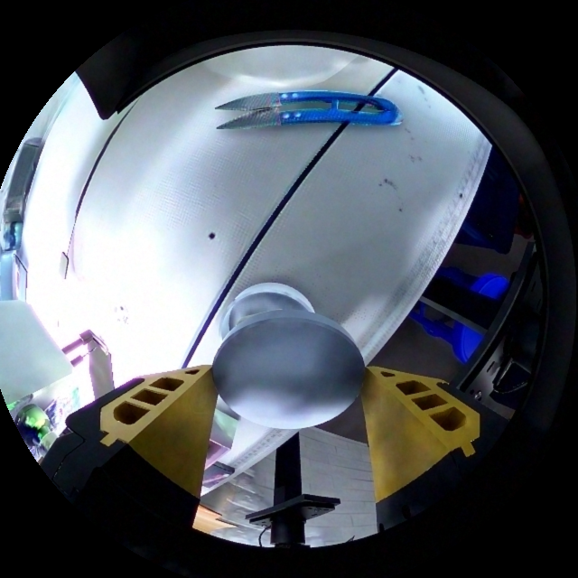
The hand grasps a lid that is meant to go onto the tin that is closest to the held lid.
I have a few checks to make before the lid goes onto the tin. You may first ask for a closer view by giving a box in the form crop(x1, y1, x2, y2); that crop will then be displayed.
crop(190, 220, 420, 450)
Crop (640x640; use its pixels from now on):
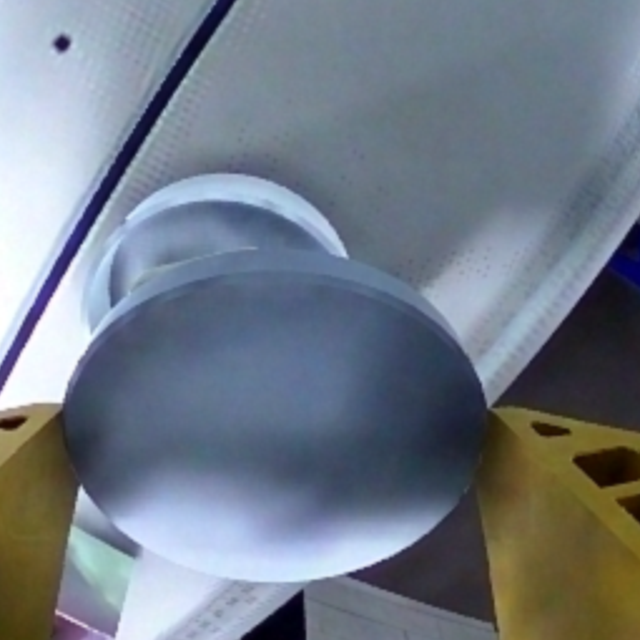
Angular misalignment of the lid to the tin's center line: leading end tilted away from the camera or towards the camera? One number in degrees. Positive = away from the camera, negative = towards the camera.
-5.3
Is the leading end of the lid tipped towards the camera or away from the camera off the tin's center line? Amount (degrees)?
Towards, 5.3 degrees
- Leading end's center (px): [274, 434]
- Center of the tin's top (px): [219, 333]
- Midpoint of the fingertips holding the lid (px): [274, 437]
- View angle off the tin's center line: 27.4 degrees
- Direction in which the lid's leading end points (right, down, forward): [0.00, -0.32, 0.95]
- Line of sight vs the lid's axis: 42.0 degrees
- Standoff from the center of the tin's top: 36.9 mm
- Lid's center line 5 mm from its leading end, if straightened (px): [274, 452]
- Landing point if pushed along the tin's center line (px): [275, 335]
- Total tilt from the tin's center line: 5.3 degrees
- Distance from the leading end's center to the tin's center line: 12.3 mm
